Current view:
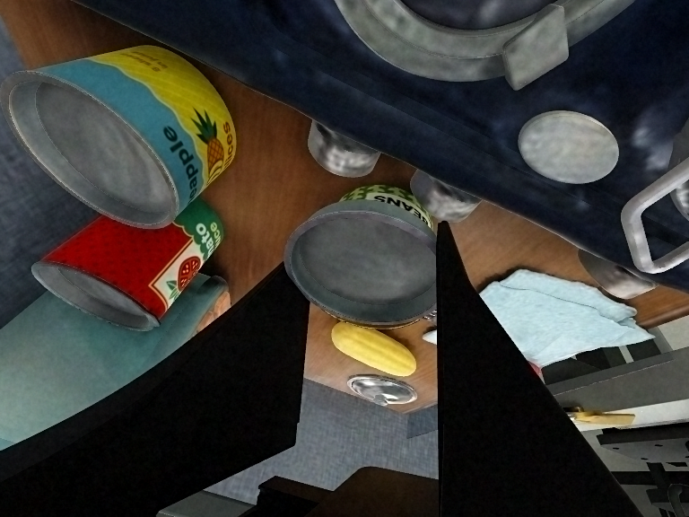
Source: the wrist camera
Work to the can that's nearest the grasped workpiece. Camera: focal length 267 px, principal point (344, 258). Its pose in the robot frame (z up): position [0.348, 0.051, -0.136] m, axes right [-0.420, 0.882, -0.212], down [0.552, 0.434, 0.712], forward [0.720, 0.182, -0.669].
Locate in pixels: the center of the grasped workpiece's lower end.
(367, 259)
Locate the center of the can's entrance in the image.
(366, 296)
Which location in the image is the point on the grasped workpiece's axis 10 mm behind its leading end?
(363, 278)
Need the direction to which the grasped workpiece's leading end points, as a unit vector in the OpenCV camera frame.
[0.21, -0.71, 0.67]
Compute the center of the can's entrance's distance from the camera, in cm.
13.5 cm
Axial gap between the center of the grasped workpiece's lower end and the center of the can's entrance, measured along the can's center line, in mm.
2.8 mm
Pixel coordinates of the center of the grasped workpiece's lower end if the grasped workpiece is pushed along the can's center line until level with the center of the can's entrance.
(368, 255)
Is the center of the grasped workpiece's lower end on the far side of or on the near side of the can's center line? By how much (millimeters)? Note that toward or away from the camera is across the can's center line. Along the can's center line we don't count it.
29.2 mm to the near side
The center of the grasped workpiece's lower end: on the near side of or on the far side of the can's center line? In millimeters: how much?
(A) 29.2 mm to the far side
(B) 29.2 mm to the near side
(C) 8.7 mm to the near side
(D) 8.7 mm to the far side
B
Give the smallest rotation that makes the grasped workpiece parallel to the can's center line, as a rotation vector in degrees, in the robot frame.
[0, 0, 0]
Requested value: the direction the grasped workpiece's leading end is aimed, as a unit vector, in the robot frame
[0.00, 0.00, -1.00]
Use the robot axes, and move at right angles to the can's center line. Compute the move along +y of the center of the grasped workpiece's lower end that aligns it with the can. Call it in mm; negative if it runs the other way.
13.2
